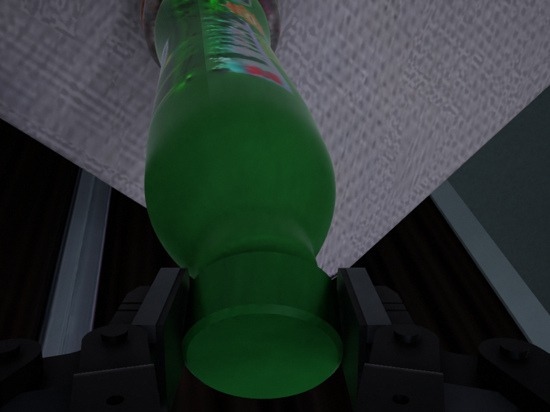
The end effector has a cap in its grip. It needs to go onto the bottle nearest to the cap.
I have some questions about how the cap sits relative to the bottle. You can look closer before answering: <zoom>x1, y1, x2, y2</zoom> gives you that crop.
<zoom>160, 172, 400, 412</zoom>
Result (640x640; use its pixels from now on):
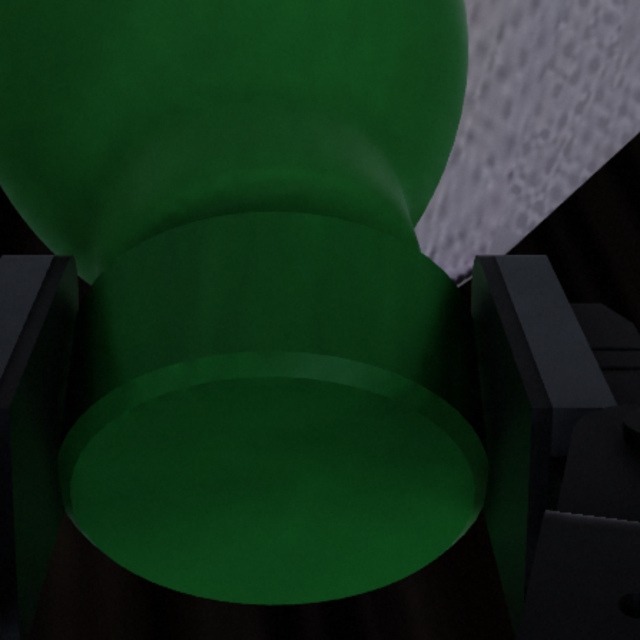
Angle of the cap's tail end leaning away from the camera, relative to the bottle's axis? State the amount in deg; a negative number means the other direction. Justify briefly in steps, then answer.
Leading end at [274, 348]
10 mm back along its center line: [273, 432]
If it were straight, that would be at [288, 419]
The difference has a component of 11.0 px away from the camera
At about 7.55 px/mm, that's 11.0 / 7.55 = 1.5 mm
Its tail end leans asin(1.5 / 10) = 9° that way, so its leading end points towards the camera
Final answer: 9
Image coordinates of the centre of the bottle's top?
[266, 313]
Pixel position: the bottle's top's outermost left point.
[105, 345]
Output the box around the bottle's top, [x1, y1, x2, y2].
[104, 181, 424, 430]
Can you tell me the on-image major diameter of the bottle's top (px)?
324 px
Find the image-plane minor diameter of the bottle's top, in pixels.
244 px
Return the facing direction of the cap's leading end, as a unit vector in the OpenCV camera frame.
[0.00, -0.68, 0.74]
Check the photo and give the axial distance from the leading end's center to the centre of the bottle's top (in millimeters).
5.1 mm
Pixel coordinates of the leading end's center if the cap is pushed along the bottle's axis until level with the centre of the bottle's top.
[268, 315]
